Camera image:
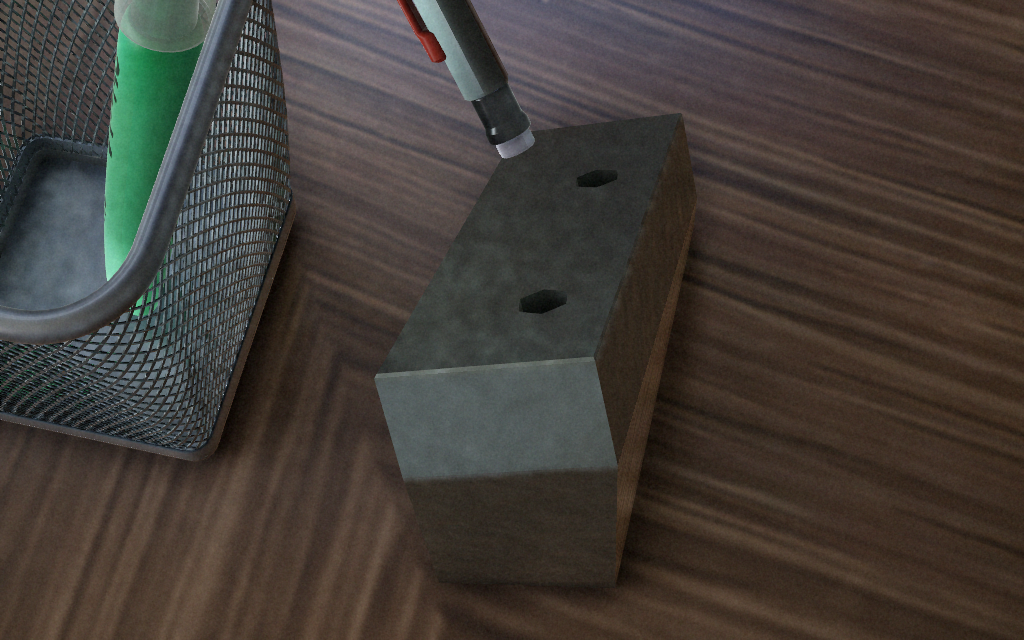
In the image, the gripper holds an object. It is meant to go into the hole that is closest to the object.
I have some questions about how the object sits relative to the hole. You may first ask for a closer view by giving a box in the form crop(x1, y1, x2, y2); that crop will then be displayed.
crop(370, 0, 750, 380)
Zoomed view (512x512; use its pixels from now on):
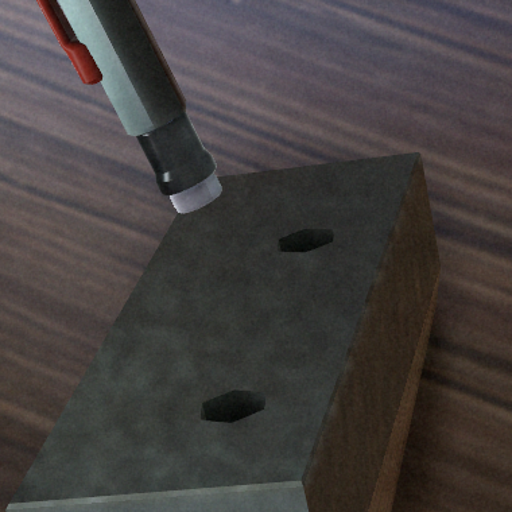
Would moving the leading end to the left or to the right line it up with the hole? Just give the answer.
left
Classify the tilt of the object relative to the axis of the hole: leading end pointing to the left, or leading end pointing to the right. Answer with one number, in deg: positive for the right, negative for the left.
+14
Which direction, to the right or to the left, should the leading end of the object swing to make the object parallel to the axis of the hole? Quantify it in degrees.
left, 14 degrees
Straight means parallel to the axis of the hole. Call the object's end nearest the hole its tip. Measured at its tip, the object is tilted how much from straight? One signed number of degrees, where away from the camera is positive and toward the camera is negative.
-8°
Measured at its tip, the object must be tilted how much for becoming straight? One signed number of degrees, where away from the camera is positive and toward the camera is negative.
+8°
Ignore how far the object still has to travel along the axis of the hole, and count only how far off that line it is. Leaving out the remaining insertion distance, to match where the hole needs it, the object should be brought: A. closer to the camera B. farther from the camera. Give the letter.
A
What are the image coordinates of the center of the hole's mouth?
(233,406)
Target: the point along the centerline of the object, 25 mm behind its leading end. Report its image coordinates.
(109,25)
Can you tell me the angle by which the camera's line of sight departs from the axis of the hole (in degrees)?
65 degrees
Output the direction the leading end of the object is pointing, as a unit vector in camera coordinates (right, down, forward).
[0.45, 0.84, 0.29]
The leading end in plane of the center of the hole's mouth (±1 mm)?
no
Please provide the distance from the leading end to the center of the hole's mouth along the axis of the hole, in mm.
26 mm
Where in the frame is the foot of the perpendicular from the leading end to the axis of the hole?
(190,220)
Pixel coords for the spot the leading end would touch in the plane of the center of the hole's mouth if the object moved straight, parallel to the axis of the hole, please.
(242,386)
